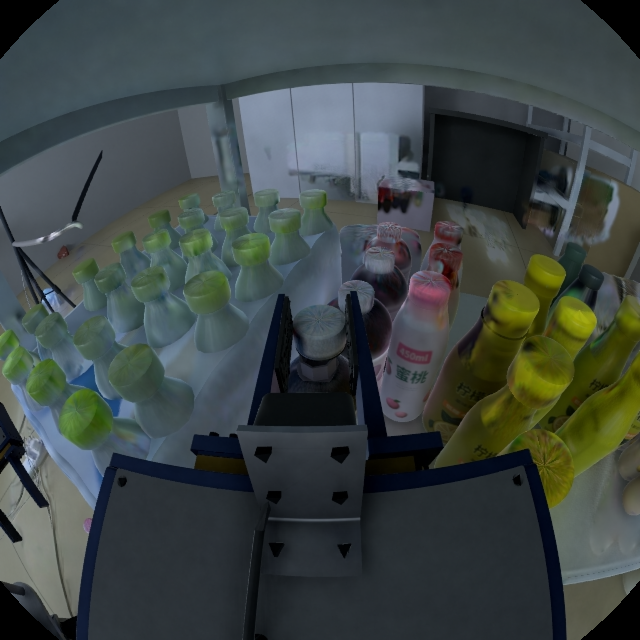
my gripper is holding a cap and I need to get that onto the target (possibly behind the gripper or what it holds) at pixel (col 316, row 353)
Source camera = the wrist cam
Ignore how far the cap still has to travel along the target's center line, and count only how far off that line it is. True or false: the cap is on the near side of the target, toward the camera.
True
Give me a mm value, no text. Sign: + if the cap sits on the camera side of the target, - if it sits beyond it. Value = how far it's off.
10
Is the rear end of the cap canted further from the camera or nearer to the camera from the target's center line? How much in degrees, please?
0°
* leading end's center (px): (320, 342)
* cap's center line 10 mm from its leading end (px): (319, 330)
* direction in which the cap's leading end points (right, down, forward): [0.07, 0.74, 0.67]
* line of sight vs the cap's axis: 44°
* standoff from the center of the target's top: 22 mm
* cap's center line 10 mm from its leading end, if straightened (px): (319, 330)
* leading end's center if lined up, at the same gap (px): (314, 331)
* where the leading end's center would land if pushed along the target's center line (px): (322, 364)
